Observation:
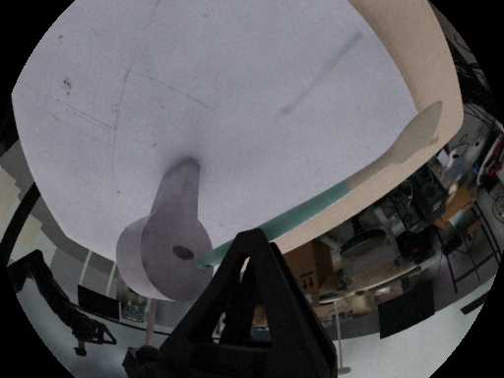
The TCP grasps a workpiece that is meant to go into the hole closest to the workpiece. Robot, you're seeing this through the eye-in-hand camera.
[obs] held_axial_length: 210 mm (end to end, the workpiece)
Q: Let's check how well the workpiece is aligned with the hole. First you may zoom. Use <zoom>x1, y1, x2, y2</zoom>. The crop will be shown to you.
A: <zoom>120, 220, 220, 320</zoom>
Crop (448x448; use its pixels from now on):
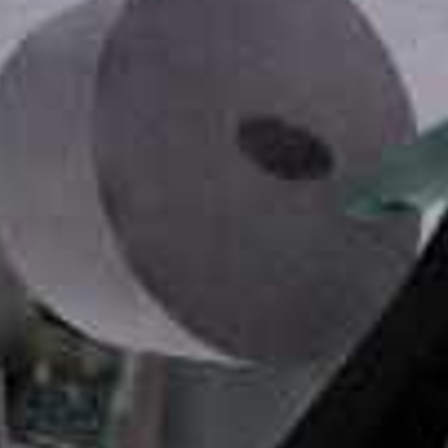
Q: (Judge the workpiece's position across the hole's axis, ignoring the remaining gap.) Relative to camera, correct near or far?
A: Near
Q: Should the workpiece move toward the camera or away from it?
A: toward
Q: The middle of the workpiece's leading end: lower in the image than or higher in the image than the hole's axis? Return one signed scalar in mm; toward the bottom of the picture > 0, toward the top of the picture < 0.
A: 10.3
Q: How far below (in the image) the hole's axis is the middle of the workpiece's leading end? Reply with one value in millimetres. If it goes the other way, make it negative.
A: 10.3
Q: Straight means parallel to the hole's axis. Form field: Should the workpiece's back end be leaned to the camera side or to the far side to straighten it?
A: The back end should be leaned 7° to the camera side.
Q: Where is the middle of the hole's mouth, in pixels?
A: (286, 150)
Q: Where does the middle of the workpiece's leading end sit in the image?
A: (346, 207)
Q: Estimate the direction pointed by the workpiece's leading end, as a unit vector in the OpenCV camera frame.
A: [-0.85, 0.50, 0.18]
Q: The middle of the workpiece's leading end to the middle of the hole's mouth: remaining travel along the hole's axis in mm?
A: 7.1 mm
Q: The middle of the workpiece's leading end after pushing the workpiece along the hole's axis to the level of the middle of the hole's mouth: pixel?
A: (315, 211)
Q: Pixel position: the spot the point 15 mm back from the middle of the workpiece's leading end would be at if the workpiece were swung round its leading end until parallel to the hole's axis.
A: (421, 198)
